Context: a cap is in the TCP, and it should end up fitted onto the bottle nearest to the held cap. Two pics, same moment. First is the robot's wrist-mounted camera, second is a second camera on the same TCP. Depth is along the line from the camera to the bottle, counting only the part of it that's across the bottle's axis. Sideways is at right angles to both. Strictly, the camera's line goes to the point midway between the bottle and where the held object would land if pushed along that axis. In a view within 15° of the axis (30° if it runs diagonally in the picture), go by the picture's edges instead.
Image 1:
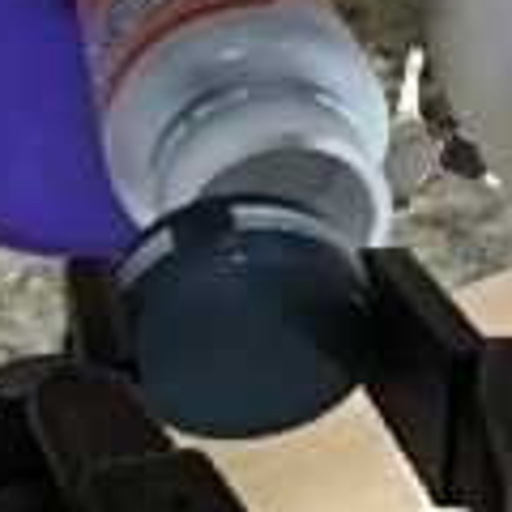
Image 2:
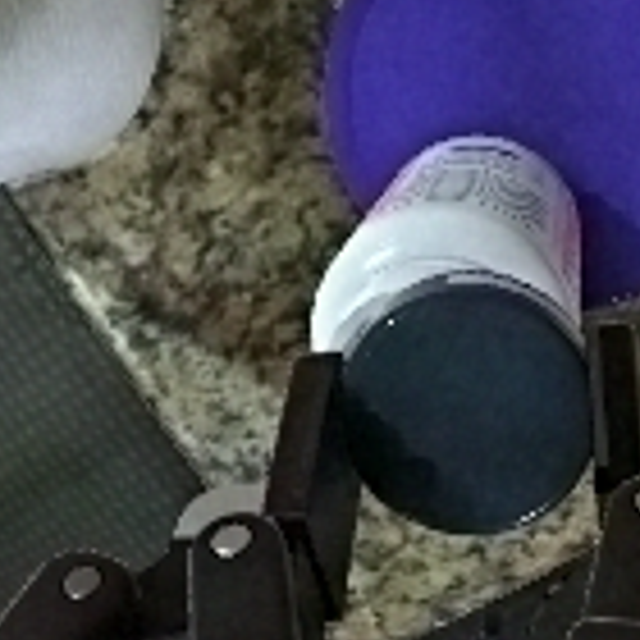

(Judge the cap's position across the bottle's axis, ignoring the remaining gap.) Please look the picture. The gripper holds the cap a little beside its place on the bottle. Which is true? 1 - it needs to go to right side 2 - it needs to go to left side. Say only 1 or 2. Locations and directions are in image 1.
1
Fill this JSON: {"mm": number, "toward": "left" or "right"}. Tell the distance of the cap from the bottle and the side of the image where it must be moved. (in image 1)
{"mm": 10.0, "toward": "right"}
